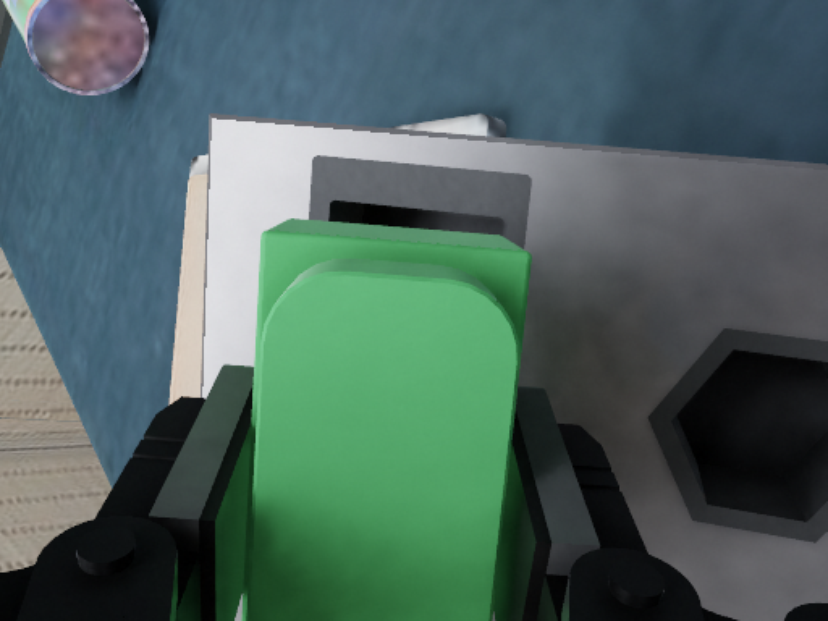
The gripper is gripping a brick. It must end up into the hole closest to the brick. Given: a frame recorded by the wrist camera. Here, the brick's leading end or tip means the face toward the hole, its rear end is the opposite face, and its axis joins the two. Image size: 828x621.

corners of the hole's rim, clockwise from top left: [330, 199], [504, 218], [469, 552], [309, 520]

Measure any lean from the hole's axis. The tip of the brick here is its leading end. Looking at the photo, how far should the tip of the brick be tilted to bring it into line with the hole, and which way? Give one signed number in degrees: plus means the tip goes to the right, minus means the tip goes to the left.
16°

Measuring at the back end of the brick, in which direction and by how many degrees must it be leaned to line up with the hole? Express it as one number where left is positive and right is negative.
+16°
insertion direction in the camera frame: [0.25, -0.18, 0.95]
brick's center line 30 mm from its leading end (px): [376, 524]
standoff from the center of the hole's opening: 31.5 mm
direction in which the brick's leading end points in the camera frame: [-0.03, -0.18, 0.98]
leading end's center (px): [379, 437]
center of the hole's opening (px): [400, 379]
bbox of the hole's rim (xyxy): [309, 199, 504, 552]
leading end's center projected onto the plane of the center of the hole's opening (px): [427, 383]
